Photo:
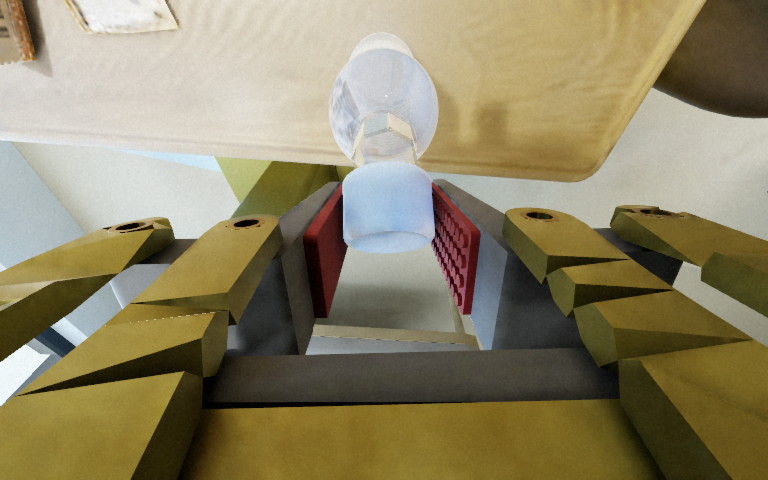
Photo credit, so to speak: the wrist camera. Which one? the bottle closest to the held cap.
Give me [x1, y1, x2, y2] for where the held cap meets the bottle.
[290, 120, 480, 310]
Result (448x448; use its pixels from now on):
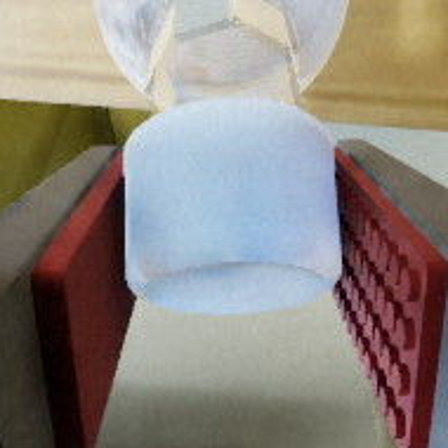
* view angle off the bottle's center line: 24°
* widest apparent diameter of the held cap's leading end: 208 px
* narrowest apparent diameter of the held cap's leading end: 103 px
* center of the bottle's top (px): [225, 100]
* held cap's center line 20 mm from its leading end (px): [233, 274]
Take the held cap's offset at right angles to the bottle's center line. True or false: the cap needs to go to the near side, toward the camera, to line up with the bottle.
True
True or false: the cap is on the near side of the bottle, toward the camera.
False
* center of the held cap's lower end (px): [228, 151]
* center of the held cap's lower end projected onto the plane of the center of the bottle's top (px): [227, 118]
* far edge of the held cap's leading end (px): [227, 195]
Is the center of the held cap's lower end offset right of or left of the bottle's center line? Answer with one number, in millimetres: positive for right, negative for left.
0.3
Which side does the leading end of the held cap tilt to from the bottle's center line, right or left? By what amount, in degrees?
left, 1°
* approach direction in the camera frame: [0.00, -0.64, 0.76]
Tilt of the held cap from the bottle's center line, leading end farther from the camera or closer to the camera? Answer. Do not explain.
closer
